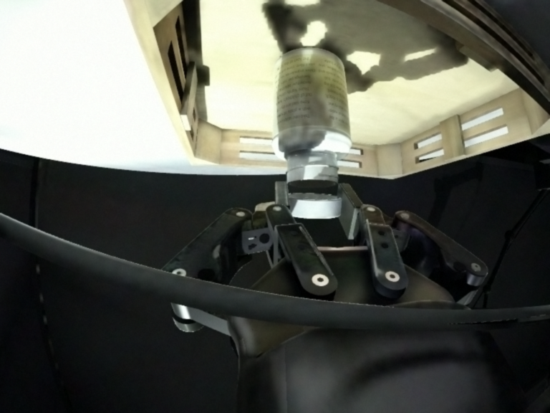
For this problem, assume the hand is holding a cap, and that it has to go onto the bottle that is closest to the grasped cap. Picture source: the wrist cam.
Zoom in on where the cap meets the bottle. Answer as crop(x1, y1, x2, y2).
crop(270, 140, 370, 240)
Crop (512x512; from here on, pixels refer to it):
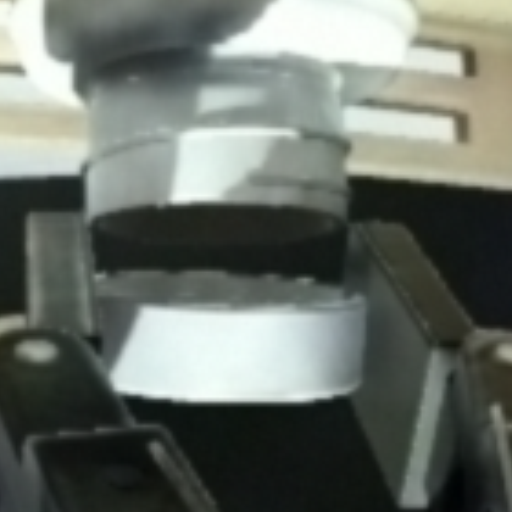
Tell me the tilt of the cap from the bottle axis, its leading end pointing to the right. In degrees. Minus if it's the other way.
2.4
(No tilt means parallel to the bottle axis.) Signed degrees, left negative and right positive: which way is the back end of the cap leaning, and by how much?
-2.4°
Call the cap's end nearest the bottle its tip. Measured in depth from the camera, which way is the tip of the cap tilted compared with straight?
Toward the camera
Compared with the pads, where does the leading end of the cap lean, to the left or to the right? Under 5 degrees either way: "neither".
neither
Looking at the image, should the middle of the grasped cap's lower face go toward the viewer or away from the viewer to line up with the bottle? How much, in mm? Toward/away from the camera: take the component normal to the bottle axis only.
Can't tell exactly from this view: somewhere between 6 mm toward and 6 mm away. A closer look or another angle would help.
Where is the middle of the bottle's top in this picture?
(216, 225)
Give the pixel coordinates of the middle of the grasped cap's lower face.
(218, 287)
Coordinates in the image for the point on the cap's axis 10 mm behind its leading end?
(214, 362)
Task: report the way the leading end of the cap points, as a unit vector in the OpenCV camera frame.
[0.02, -0.99, -0.16]
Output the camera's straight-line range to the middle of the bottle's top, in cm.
17.4 cm
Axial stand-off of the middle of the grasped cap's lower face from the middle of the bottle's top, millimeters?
9 mm
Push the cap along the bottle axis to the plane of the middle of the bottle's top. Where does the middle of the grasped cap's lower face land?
(217, 223)
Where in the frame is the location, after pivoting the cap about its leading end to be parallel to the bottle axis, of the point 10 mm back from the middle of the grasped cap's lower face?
(218, 363)
